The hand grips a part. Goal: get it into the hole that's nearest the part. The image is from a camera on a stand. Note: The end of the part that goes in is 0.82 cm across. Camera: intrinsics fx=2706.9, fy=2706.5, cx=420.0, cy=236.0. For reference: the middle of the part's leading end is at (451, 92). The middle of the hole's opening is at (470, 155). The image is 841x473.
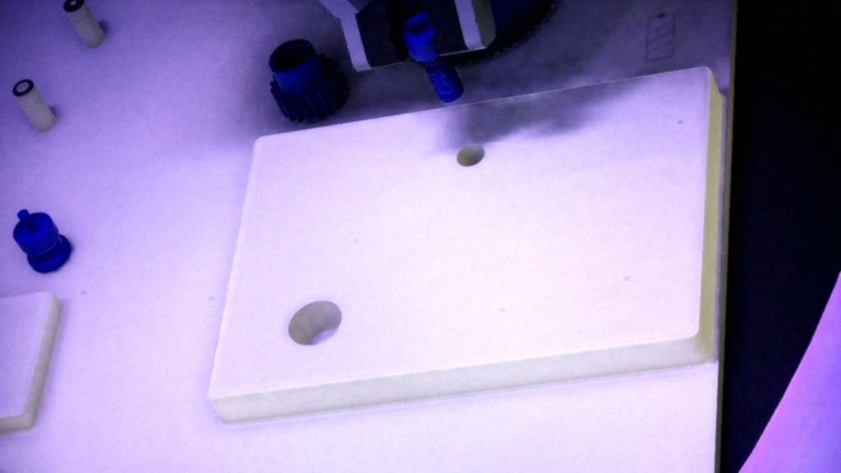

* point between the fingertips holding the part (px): (427, 58)
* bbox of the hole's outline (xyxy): [456, 143, 484, 166]
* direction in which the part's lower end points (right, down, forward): [0.33, 0.63, 0.70]
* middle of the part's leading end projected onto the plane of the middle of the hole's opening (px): (476, 147)
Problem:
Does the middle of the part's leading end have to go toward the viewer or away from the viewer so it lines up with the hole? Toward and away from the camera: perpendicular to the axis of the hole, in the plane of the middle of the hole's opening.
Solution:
toward
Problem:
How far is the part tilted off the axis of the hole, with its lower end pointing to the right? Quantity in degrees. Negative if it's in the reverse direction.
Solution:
0.7
